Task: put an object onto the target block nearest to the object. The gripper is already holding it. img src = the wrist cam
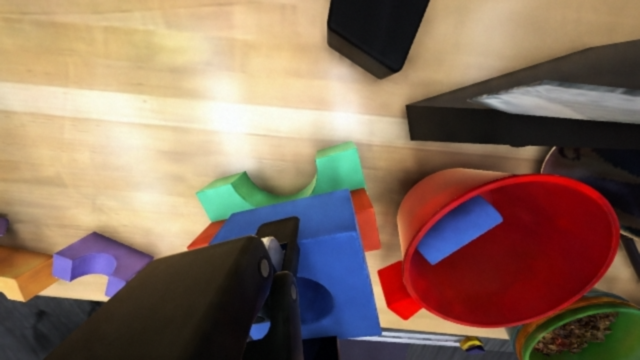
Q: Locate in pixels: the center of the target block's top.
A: (281, 249)
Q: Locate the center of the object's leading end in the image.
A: (305, 246)
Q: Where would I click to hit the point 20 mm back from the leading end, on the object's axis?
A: (301, 271)
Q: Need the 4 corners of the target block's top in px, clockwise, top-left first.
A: (184, 248), (374, 207), (382, 250), (206, 283)
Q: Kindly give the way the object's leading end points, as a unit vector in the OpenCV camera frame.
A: [0.05, -0.43, 0.90]
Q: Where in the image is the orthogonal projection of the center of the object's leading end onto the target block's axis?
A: (277, 263)
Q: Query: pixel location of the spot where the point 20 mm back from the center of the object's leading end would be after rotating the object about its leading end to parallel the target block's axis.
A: (302, 269)
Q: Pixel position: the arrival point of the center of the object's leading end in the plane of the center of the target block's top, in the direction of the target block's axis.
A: (307, 233)
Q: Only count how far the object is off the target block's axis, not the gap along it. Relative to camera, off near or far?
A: Near
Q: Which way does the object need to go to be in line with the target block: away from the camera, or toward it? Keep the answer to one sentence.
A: It needs to go away from the camera.
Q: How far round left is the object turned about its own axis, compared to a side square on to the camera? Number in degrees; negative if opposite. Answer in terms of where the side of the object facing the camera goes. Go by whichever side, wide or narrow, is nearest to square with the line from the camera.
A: 24
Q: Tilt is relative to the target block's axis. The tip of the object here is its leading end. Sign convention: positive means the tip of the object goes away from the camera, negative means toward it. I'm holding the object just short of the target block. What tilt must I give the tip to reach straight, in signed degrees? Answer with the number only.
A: 5
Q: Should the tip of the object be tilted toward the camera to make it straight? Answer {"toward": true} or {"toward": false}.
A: {"toward": false}
